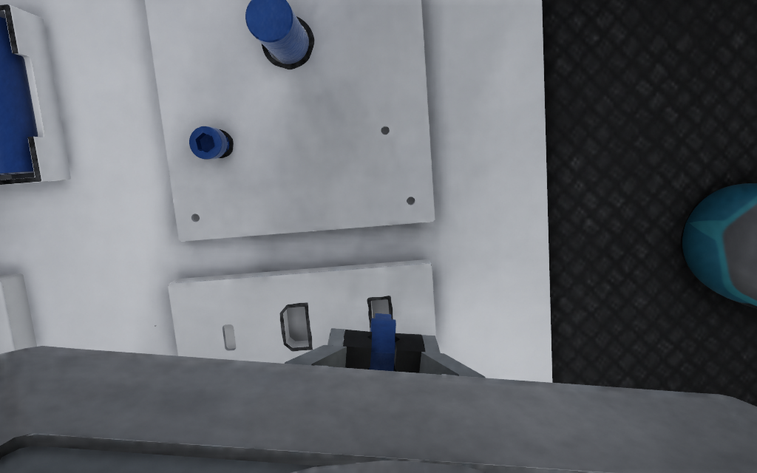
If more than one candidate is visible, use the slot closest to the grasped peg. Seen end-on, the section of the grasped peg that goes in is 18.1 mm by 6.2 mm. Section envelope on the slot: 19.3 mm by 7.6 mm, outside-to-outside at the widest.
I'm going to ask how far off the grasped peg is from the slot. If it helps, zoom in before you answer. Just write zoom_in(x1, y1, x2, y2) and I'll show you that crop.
zoom_in(320, 260, 450, 390)
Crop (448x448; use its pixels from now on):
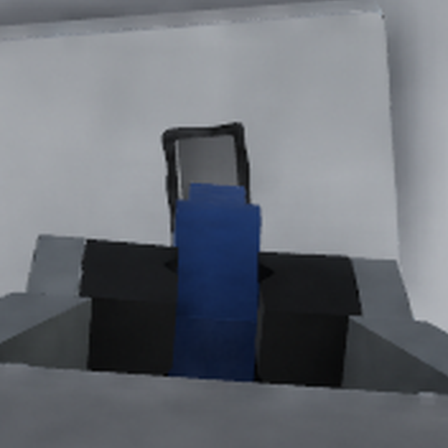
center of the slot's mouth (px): (210, 211)
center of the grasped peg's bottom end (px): (211, 259)
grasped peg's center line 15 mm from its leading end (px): (211, 317)
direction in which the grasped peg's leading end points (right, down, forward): [0.01, -0.22, 0.98]
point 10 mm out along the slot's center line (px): (210, 238)
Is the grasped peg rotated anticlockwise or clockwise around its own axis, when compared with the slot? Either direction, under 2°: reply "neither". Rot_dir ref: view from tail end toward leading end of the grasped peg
clockwise
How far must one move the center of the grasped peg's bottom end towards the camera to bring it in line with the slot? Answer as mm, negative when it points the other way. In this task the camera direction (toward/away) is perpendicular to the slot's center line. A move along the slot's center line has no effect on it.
-1.6
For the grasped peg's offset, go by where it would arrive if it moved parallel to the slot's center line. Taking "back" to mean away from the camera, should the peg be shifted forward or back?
back
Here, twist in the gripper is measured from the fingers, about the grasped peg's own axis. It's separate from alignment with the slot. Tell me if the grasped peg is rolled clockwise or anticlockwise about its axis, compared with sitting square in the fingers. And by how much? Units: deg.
anticlockwise, 1°
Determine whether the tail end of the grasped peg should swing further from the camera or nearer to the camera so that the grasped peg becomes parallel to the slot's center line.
nearer
